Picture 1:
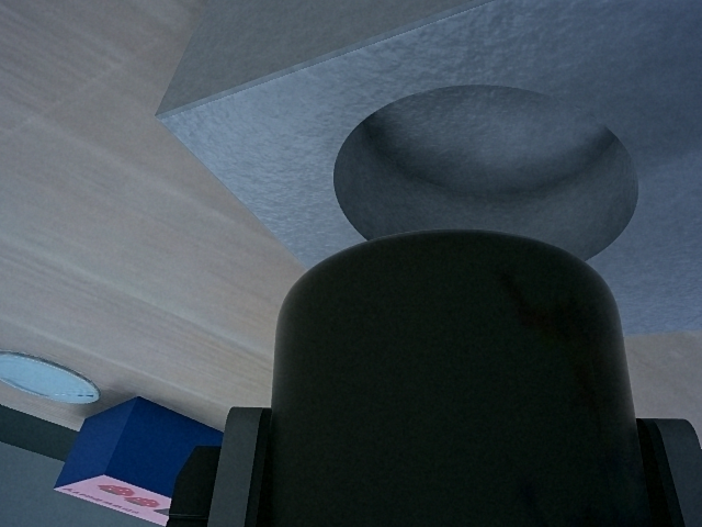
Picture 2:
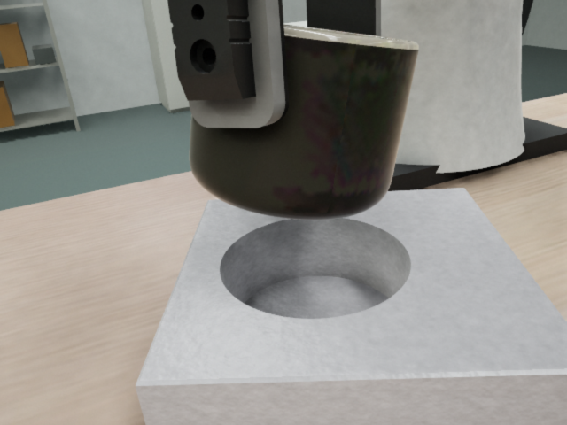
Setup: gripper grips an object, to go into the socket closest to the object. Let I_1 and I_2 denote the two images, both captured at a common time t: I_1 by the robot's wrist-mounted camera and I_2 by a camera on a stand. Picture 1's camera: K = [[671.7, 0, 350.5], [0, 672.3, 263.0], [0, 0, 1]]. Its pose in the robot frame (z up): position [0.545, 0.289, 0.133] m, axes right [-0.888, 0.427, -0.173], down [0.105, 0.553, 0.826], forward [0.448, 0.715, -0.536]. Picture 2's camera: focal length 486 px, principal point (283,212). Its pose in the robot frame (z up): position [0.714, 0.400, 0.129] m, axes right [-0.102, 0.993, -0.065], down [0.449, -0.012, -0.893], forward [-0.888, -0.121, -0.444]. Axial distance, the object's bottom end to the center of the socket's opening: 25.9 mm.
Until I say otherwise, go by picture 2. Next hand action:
Swing the object's back end 10° to the left and 4° toward the viewer, pivoting on its leading end. Shift the object 6.9 mm to the right and 2.0 mm away from the viewer. Then slide it straight in.
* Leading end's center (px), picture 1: (442,293)
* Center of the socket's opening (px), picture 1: (478,200)
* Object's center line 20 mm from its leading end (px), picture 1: (447,405)
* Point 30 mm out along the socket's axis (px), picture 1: (466,331)
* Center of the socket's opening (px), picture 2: (313,258)
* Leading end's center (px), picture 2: (287,188)
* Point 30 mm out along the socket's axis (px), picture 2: (310,171)
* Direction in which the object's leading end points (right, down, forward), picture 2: [-0.12, 0.92, 0.38]
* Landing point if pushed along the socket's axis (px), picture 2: (292,263)
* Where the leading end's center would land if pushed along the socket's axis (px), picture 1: (455,181)
